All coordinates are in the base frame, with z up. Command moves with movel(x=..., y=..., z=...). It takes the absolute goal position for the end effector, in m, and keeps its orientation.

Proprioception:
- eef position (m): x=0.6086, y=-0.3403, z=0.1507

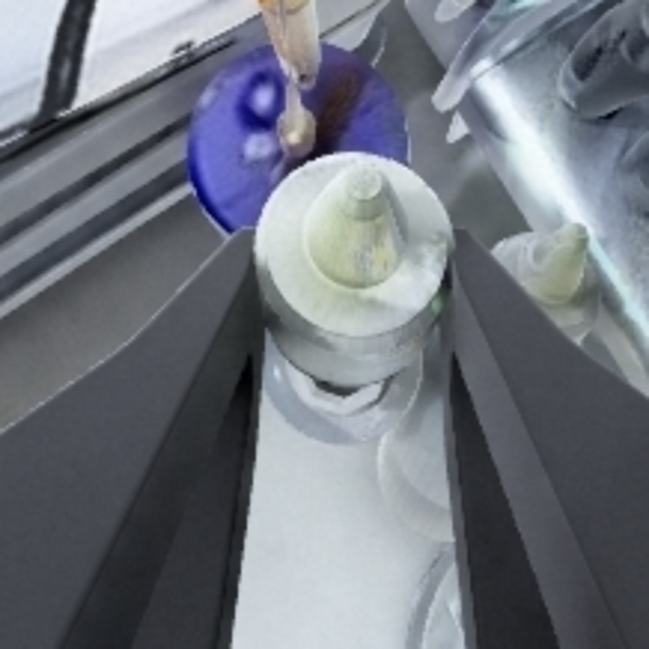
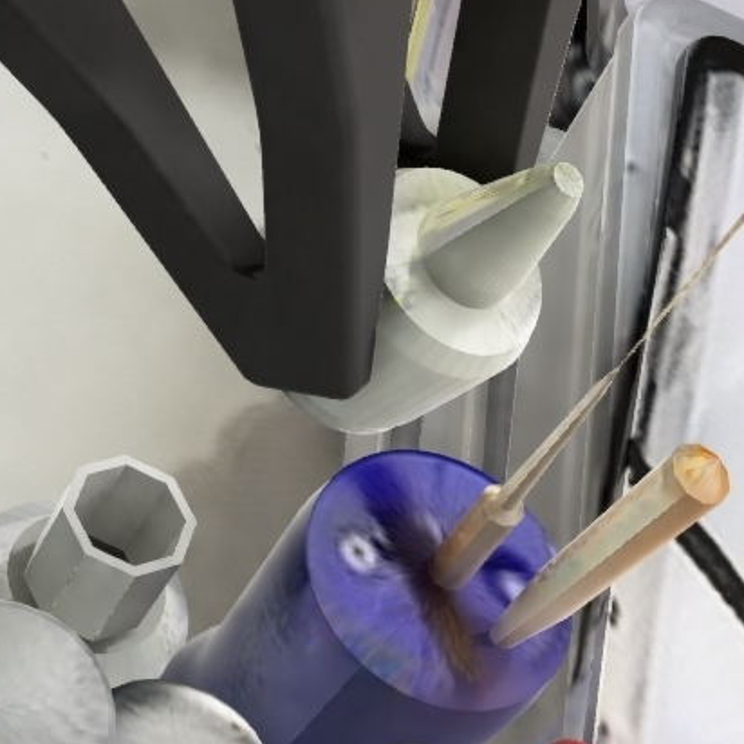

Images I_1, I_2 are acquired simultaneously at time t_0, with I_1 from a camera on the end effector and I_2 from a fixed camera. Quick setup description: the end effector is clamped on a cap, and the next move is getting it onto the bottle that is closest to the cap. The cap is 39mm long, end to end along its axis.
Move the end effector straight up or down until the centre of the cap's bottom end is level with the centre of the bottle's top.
movel(x=0.6086, y=-0.3403, z=0.0962)

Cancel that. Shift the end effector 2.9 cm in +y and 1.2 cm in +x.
movel(x=0.6206, y=-0.3113, z=0.1507)
